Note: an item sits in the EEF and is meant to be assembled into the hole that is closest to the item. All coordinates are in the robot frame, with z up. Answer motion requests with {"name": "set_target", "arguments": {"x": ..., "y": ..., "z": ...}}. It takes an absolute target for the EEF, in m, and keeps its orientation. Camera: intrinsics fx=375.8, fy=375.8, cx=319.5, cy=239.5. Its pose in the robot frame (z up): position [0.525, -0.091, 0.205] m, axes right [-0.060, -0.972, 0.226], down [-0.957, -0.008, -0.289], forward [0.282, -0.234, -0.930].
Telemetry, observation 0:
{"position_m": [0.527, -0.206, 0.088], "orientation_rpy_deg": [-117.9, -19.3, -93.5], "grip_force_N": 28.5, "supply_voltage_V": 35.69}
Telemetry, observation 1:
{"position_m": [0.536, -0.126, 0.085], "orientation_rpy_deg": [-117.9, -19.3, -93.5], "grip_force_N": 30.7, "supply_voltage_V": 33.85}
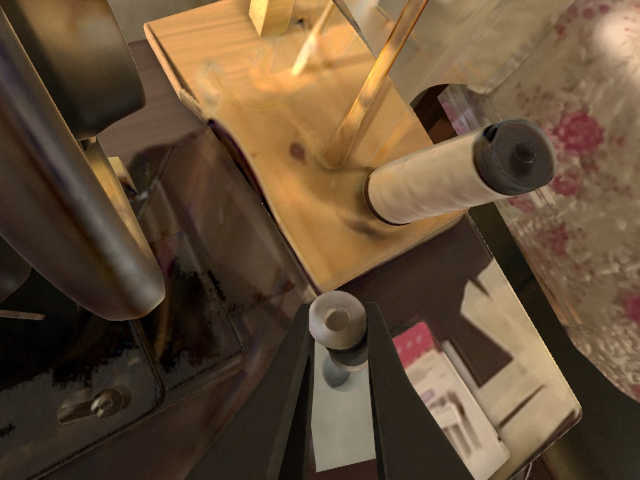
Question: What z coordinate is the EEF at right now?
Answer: 0.085 m
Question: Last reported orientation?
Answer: [-117.9, -19.3, -93.5]
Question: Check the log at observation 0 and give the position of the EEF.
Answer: [0.527, -0.206, 0.088]
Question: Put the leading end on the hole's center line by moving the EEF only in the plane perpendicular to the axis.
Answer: {"name": "set_target", "arguments": {"x": 0.526, "y": -0.132, "z": 0.085}}
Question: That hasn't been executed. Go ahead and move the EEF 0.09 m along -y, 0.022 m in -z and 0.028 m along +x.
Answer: {"name": "set_target", "arguments": {"x": 0.564, "y": -0.216, "z": 0.063}}
